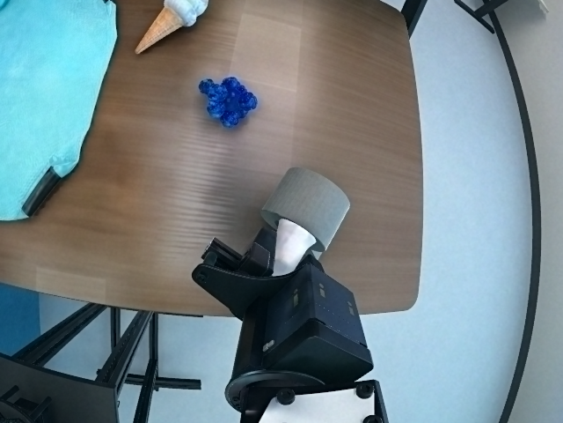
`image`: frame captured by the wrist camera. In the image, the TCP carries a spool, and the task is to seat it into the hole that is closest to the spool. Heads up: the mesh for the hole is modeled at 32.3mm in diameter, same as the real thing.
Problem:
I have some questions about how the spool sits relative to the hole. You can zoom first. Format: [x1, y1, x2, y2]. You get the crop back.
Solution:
[250, 170, 350, 270]
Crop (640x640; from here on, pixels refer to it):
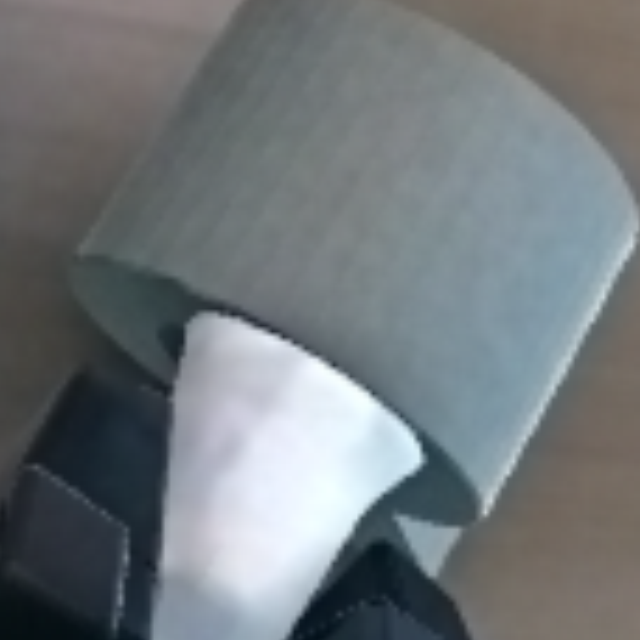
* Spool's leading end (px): (307, 388)
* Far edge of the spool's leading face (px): (293, 410)
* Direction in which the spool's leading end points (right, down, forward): [0.53, -0.82, 0.24]
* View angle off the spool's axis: 77.7°
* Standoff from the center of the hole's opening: 1 mm
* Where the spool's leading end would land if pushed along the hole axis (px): (314, 376)
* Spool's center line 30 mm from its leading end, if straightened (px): (164, 625)
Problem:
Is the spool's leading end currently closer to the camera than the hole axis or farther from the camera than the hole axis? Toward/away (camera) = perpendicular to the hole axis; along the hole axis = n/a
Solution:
Closer
